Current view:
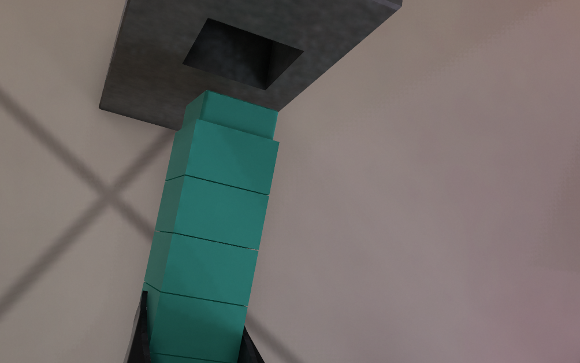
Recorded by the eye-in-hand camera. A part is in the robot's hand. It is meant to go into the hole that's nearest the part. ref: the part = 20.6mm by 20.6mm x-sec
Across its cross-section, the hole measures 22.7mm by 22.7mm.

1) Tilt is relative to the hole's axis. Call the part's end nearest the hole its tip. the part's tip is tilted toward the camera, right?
yes

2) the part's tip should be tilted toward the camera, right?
no

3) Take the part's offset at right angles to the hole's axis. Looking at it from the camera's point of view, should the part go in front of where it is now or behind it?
front

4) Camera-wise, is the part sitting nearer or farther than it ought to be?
farther

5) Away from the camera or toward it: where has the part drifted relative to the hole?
Away from it
